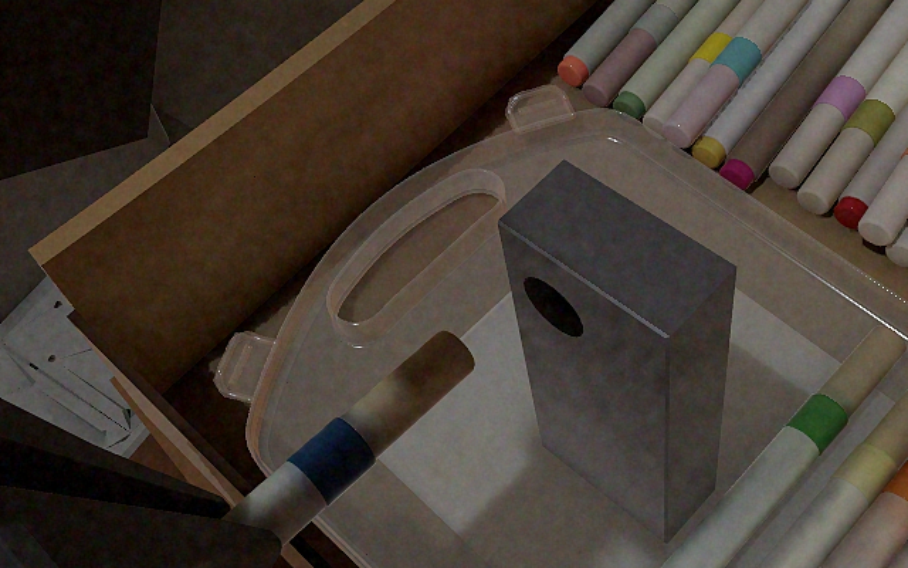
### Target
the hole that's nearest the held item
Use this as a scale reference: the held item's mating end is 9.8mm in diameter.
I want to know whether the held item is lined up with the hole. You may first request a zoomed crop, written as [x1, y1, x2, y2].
[330, 140, 640, 450]
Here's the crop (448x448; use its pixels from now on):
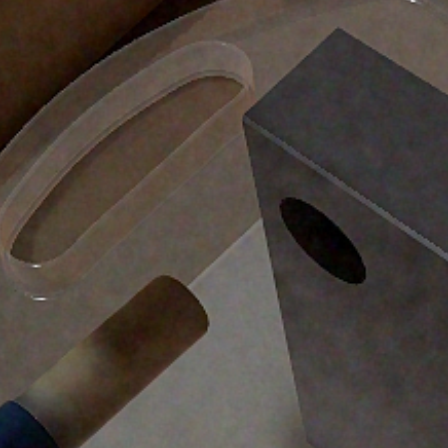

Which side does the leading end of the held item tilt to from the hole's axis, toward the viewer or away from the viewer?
away

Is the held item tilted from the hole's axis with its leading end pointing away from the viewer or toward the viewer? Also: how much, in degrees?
away, 5°

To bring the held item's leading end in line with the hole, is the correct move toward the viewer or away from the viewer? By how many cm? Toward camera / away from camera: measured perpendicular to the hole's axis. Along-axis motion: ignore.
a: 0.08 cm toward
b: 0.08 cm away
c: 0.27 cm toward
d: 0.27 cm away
c

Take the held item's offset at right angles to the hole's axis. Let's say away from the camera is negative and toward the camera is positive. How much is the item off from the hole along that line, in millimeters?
-2.7 mm

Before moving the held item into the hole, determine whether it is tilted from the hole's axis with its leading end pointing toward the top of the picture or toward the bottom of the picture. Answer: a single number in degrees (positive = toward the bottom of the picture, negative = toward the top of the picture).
2

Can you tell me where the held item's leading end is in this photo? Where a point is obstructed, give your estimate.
(185, 301)

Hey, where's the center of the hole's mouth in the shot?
(322, 241)

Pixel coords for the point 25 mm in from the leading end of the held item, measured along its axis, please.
(44, 426)

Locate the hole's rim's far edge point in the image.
(307, 254)

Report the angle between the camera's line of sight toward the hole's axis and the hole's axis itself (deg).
69°

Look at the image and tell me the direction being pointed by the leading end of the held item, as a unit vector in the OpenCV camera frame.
[0.70, -0.60, 0.39]

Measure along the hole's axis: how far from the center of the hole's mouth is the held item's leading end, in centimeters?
1.83 cm

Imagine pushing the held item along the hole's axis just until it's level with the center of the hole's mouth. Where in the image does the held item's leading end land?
(281, 209)

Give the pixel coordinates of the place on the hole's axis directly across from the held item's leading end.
(226, 335)
